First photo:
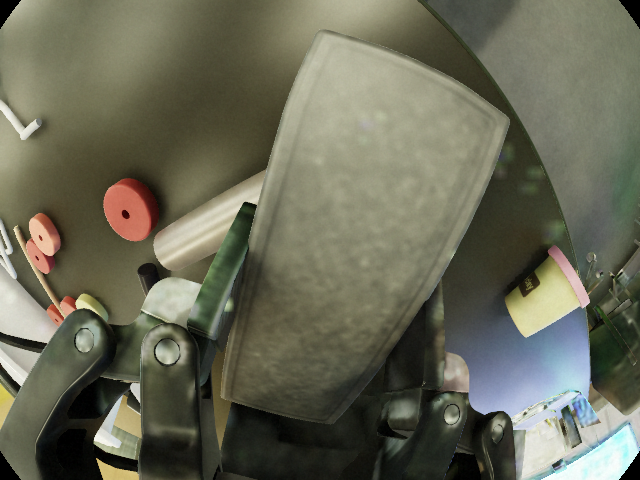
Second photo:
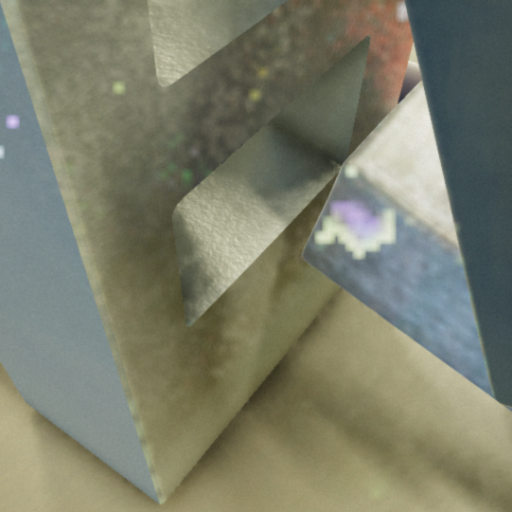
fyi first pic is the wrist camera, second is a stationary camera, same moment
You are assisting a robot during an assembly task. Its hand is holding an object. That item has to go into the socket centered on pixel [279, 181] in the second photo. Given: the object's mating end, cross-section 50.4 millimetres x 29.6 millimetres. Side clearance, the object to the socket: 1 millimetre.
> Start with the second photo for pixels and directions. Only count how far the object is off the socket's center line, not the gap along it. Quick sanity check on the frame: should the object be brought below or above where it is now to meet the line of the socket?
Below
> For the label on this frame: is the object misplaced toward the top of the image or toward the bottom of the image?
Top
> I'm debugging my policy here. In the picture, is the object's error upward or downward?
Upward
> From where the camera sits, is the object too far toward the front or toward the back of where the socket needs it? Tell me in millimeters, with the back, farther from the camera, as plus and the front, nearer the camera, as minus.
+25.9 mm
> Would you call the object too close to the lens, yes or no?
No
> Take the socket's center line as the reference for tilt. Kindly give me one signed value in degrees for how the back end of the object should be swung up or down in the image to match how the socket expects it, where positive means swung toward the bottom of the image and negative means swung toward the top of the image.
-6°
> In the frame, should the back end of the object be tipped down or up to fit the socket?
up
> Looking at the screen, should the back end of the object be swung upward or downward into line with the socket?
upward
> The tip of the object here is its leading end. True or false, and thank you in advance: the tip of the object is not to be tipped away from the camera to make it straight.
False
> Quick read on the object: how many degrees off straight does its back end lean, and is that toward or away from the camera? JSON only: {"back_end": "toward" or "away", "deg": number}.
{"back_end": "away", "deg": 7}
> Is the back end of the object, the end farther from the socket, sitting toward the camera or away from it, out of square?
Away from it
